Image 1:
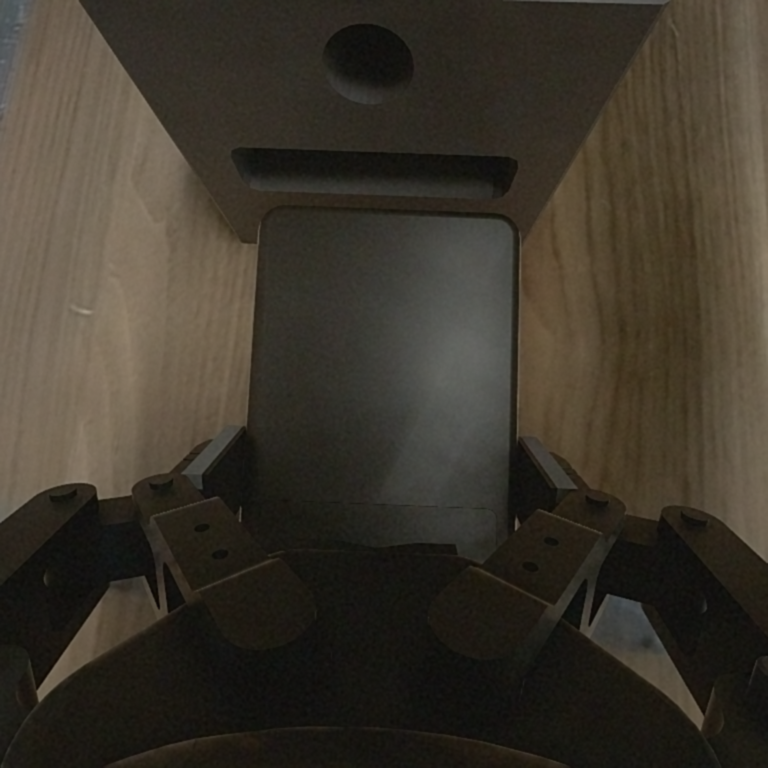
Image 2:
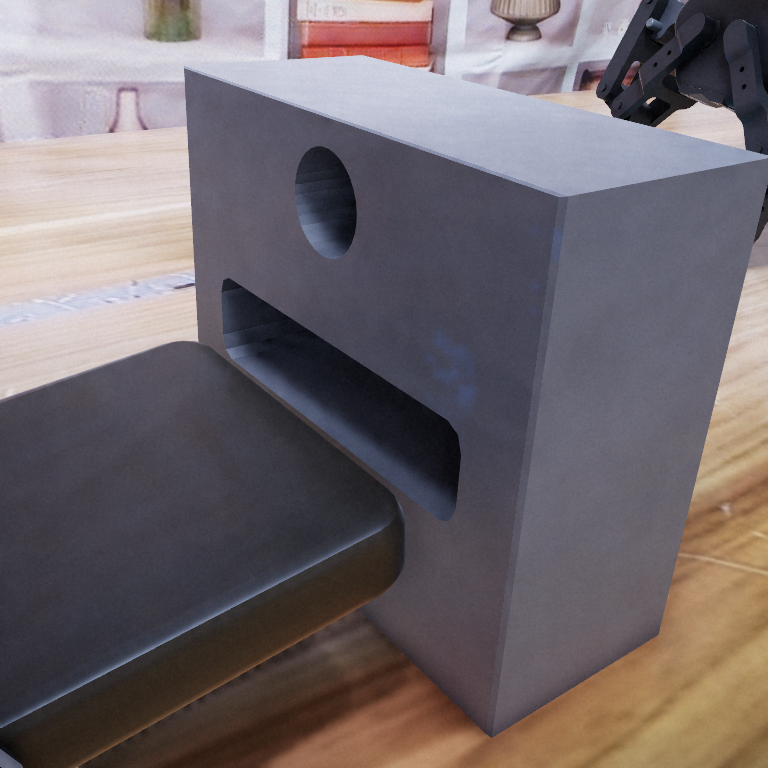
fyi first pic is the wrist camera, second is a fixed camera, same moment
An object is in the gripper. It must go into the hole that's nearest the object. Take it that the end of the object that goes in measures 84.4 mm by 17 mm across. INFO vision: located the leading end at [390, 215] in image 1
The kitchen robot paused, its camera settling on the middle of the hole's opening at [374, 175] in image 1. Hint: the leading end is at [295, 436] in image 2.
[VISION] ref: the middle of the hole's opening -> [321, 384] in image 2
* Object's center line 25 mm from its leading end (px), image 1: [387, 289]
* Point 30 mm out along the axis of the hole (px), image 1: [368, 262]
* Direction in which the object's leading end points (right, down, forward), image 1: [0.04, -1.00, 0.08]
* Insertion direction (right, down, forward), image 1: [0.05, -0.98, 0.18]
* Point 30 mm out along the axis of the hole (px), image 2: [192, 422]
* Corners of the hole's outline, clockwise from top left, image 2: [220, 272], [463, 430], [453, 531], [223, 353]
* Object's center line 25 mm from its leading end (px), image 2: [186, 483]
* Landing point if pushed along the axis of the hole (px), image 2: [336, 423]
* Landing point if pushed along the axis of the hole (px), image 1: [392, 188]
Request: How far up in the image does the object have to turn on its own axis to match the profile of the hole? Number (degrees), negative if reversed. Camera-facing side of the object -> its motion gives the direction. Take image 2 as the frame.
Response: +1
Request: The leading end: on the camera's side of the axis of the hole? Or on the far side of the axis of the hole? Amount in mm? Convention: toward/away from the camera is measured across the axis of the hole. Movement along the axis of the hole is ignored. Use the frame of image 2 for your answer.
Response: Camera's side, 1.0 mm
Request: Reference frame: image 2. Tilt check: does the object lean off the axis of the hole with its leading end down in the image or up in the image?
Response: Up
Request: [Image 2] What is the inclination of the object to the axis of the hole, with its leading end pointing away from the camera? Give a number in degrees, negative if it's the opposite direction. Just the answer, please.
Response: -3
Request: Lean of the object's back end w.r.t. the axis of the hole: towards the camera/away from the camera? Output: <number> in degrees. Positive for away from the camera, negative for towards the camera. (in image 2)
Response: +3
